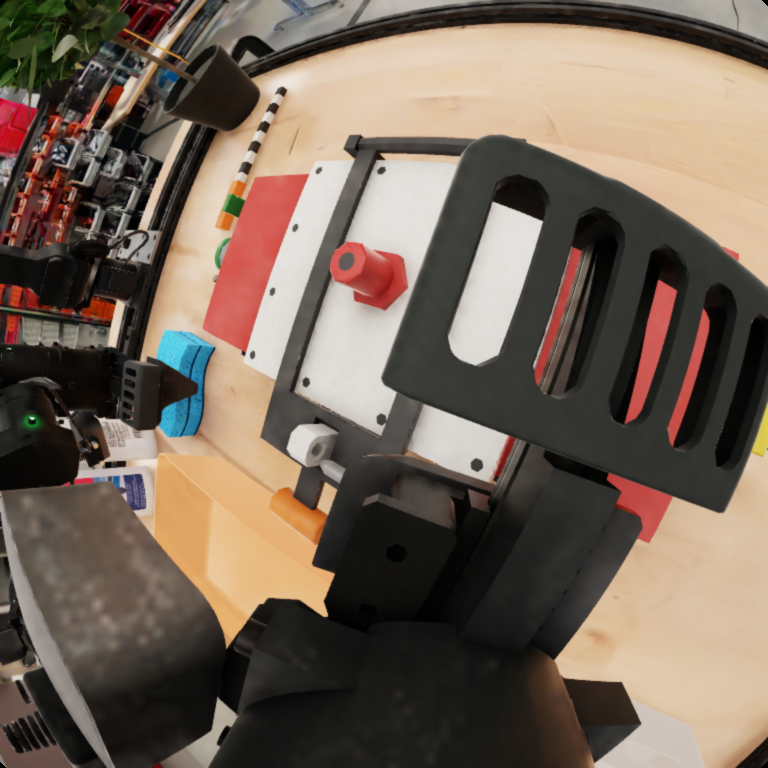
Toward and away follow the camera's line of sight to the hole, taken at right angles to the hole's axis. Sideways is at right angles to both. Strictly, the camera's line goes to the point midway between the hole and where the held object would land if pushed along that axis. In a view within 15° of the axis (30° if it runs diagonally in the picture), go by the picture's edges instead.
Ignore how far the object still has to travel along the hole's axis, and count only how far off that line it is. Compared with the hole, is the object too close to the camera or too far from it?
Too close

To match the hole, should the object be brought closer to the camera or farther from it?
Farther

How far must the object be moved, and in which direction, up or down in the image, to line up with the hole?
4 mm up

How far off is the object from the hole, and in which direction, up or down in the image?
4 mm down

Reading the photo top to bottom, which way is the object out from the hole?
Toward the bottom
